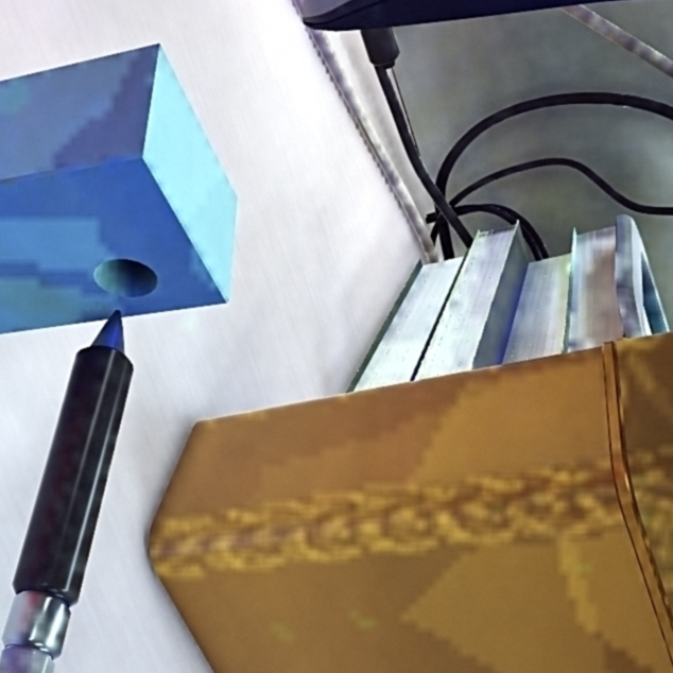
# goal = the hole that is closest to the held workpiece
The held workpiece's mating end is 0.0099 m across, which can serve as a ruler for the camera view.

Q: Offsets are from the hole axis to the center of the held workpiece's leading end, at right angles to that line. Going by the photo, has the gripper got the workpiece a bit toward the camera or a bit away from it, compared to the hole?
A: A bit away from the camera, 8.9 mm.

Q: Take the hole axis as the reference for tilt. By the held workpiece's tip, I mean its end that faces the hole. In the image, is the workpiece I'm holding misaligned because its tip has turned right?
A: Yes

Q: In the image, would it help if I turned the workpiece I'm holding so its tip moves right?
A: No
